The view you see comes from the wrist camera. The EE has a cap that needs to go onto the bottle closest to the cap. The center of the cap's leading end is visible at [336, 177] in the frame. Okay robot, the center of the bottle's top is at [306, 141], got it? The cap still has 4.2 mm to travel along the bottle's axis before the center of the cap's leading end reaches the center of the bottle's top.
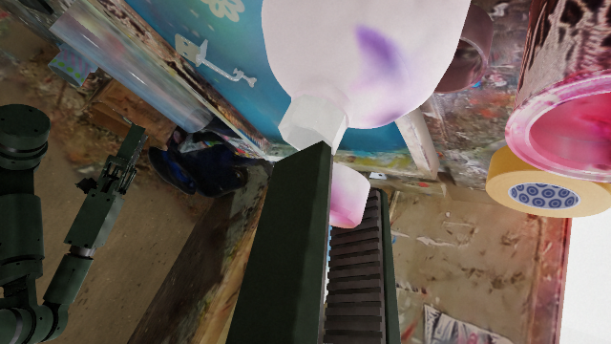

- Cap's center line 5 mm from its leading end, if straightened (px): [331, 189]
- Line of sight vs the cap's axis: 69 deg
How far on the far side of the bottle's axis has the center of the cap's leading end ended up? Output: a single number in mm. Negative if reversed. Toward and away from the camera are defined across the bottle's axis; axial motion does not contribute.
10.0
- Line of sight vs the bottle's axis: 65 deg
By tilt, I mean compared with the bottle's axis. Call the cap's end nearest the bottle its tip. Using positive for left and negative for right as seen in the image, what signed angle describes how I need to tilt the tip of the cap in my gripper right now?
-5°
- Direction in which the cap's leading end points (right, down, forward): [0.32, -0.88, 0.34]
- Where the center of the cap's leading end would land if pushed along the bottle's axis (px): [340, 168]
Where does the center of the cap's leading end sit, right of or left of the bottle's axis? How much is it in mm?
Right, 15.8 mm
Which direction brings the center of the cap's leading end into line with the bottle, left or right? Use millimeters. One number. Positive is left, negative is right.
15.8
